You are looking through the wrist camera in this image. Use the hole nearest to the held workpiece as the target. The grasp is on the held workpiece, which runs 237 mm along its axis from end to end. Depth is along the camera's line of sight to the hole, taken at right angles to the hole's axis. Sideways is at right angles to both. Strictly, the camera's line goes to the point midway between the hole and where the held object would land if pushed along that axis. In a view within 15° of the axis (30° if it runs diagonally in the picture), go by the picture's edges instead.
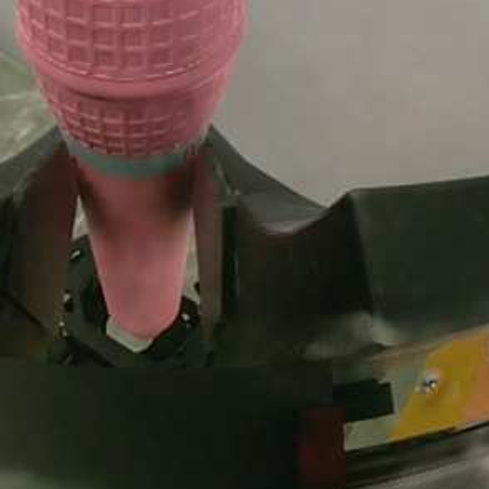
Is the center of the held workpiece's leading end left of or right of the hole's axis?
right

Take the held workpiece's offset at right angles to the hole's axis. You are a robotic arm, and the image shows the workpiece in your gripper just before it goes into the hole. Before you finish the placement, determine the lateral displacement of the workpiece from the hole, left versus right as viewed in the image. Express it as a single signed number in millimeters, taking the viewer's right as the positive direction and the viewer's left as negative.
+5 mm

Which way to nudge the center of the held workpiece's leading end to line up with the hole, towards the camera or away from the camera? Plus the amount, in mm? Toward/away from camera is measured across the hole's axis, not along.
away, 5 mm

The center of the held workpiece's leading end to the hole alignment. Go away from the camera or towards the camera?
away

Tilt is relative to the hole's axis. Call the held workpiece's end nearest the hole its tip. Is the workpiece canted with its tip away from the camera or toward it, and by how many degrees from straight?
Tip away from the camera, 6°

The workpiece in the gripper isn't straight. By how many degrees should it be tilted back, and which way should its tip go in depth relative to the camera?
6°, tip toward the camera

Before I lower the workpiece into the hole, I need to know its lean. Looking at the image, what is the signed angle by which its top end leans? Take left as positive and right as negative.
10°

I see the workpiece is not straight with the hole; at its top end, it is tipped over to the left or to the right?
It is tipped to the left.

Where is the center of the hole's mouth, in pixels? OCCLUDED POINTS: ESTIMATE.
(131, 328)

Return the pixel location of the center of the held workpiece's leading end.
(144, 325)

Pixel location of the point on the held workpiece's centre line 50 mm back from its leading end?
(142, 292)

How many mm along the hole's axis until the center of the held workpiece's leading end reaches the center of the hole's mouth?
Can't tell exactly at this size: roughly 1 to 32 mm. A closer look would settle it.

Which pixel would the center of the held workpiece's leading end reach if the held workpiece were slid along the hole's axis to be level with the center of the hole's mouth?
(135, 339)
